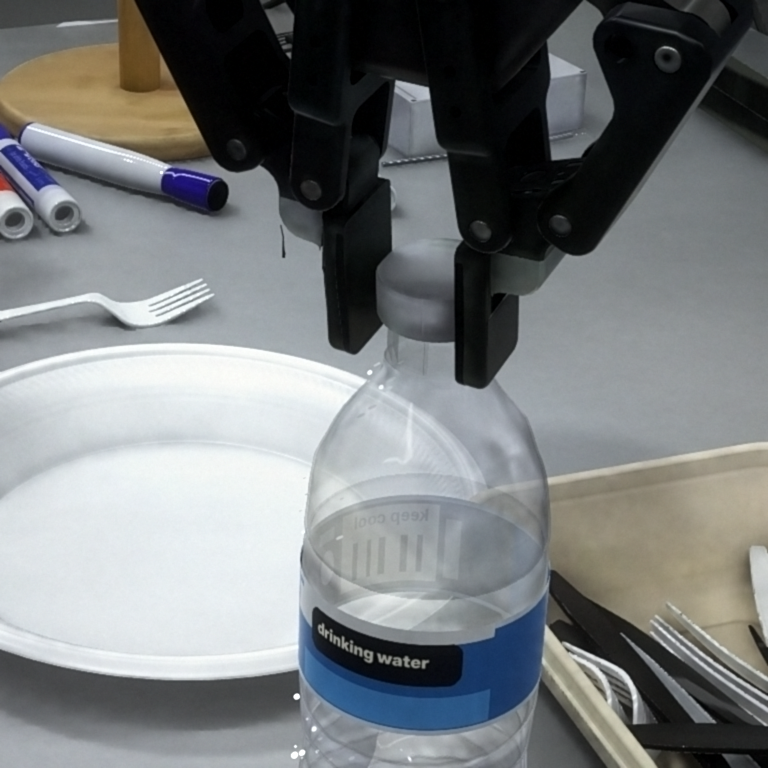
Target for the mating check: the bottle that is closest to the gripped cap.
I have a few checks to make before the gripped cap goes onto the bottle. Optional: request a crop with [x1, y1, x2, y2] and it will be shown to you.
[300, 190, 520, 410]
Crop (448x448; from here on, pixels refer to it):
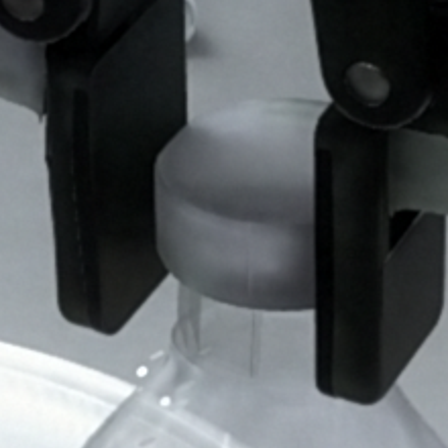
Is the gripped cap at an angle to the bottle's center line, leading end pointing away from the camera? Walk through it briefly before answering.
Leading end at (285,247)
10 mm back along its center line: (284,172)
If it were straight, that would be at (289,168)
The difference has a component of 3.4 px towards the camera
At about 3.67 px/mm, that's 3.4 / 3.67 = 0.9 mm
Its upper end leans asin(0.9 / 10) = 5° that way, so its leading end points away from the camera
Answer: Yes
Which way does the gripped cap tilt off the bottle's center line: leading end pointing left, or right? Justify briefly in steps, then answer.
Leading end at (285,247)
10 mm back along its center line: (284,172)
If it were straight, that would be at (289,168)
The difference has a component of 4.5 px left
At about 8.79 px/mm, that's 4.5 / 8.79 = 0.5 mm
Its upper end leans asin(0.5 / 10) = 3° that way, so its leading end points right
Answer: Right
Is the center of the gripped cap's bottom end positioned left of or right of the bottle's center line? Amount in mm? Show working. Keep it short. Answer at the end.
Leading end at (285,247), bottle at (283,269)
Gap along the axis ≈ 3.0 mm
Pushed straight on, it lands at (283,271)
Its miss has a component of 0.8 px right
Scale that way ≈ 8.66 px/mm
Offset = 0.8 / 8.66 = 0.1 mm
Answer: 0.1 mm right
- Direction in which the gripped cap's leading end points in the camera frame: [0.02, 0.84, 0.55]
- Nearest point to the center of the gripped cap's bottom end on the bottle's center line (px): (284,246)
